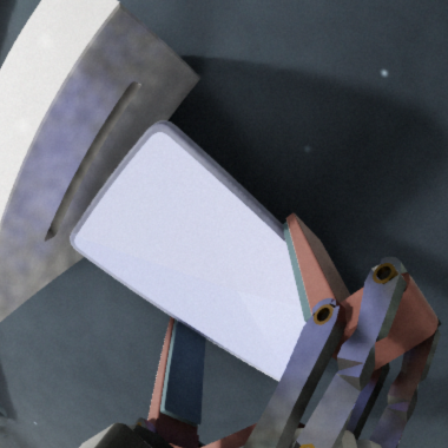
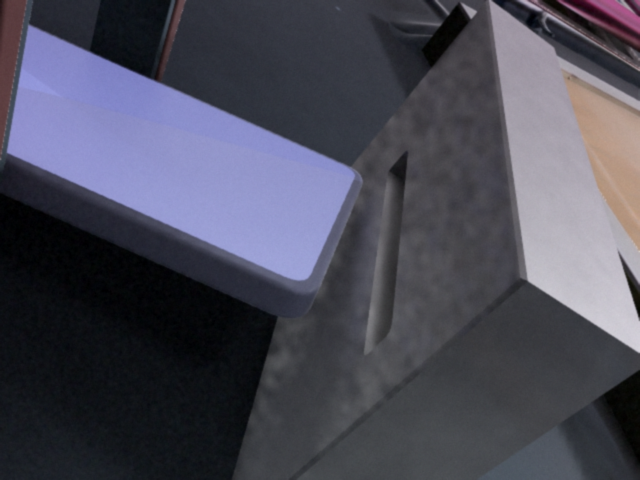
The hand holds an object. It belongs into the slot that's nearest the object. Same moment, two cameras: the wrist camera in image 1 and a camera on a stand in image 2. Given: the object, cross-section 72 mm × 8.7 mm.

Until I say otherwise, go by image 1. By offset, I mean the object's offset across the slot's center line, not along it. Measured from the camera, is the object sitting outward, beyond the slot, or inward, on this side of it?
Outward

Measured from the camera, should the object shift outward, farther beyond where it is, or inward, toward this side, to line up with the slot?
Inward

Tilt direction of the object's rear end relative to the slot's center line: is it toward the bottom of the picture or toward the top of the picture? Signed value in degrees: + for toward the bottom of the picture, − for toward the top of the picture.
1

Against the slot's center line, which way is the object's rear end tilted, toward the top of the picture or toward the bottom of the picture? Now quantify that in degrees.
1° down

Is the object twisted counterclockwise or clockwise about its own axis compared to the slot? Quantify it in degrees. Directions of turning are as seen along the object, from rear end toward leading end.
7° counterclockwise

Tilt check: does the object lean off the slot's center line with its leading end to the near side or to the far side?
Near side

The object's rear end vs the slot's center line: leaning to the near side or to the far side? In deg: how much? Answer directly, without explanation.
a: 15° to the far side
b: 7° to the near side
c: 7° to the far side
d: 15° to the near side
a
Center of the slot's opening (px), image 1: (84, 165)
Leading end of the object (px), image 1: (106, 182)
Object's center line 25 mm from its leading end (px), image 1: (151, 218)
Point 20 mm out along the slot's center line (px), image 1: (122, 195)
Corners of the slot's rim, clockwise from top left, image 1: (132, 80), (142, 84), (55, 236), (43, 242)
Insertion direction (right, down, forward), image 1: [-0.77, -0.58, -0.26]
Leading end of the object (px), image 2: (339, 238)
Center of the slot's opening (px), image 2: (389, 236)
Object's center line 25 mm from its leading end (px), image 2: (247, 196)
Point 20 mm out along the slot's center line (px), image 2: (318, 192)
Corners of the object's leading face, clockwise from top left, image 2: (366, 175), (317, 293), (303, 324), (355, 199)
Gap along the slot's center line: 7.6 mm
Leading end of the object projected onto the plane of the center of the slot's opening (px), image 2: (365, 253)
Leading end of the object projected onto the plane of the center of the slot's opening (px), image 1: (93, 172)

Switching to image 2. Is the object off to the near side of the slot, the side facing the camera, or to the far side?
far

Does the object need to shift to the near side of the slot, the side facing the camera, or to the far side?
near
